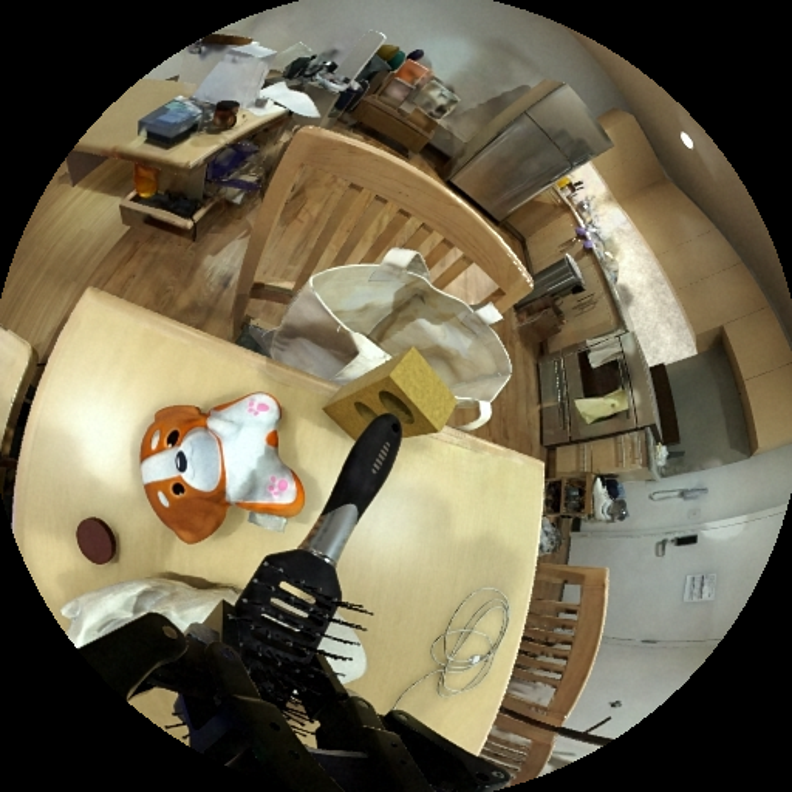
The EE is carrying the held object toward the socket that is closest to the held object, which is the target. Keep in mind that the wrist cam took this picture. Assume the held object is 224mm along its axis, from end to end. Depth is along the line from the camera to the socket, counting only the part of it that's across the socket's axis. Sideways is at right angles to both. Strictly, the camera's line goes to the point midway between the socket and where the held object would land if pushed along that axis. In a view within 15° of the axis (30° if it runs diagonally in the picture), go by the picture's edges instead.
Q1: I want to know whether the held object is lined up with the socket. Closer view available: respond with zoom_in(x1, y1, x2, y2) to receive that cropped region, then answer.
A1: zoom_in(250, 310, 460, 520)
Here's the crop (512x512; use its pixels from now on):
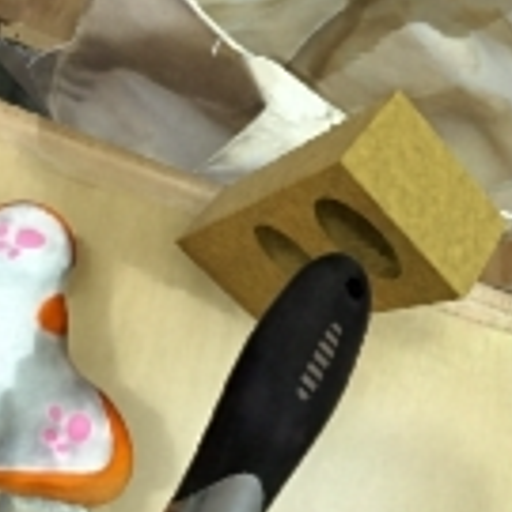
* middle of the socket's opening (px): [357, 240]
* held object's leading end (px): [354, 262]
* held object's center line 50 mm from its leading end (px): [283, 394]

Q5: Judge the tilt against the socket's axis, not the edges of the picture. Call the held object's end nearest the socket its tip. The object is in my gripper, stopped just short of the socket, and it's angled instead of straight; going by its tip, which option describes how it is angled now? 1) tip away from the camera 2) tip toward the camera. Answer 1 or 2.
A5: 1

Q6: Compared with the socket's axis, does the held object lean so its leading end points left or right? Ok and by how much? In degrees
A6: left, 6°
